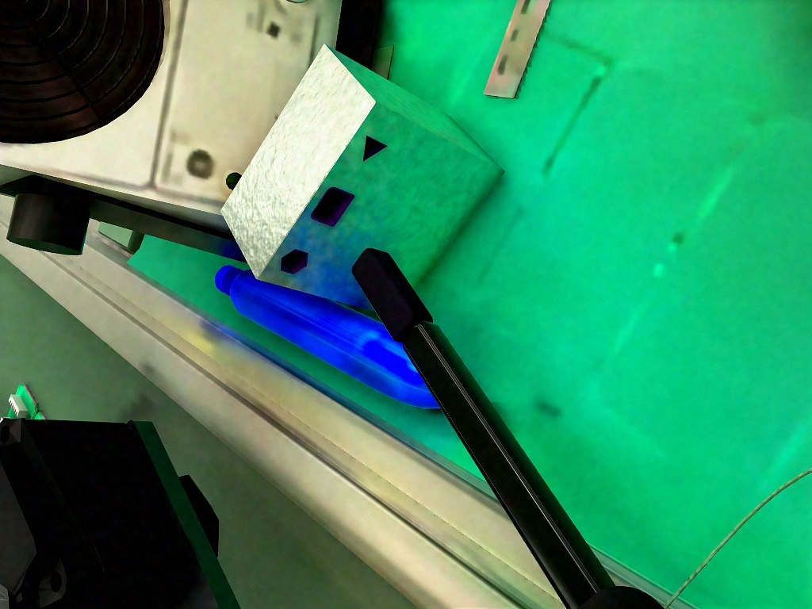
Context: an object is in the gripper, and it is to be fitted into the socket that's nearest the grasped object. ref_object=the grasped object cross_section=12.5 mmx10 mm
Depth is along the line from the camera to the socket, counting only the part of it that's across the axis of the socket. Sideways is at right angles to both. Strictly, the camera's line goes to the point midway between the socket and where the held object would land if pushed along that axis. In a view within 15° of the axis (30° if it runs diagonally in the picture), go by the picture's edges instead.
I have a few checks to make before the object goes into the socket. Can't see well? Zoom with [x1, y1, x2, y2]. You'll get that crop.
[310, 160, 500, 350]
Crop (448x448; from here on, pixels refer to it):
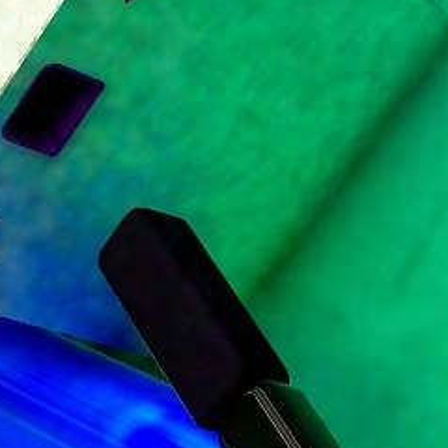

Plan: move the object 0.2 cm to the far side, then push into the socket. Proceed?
No. That move goes the wrong way. Tilt the object's tail end 2 degrees to the near side, pivoting on its leading end. Twist it 2 degrees clockwise, as seen from its tail end. Move the object 0.2 cm to the near side. Then guide it straight in.

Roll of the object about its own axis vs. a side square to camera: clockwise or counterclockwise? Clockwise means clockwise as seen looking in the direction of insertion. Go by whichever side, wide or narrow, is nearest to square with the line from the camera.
counterclockwise
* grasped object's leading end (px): (133, 234)
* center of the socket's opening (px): (52, 109)
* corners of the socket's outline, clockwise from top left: (48, 64), (102, 86), (55, 153), (1, 133)
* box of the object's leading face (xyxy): [88, 198, 178, 269]
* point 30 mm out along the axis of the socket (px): (129, 222)
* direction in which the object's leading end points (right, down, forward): [-0.44, -0.67, 0.59]
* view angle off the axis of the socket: 42 degrees
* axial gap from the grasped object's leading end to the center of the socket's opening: 3.0 cm
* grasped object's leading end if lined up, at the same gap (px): (130, 224)
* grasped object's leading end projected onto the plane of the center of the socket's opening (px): (55, 120)
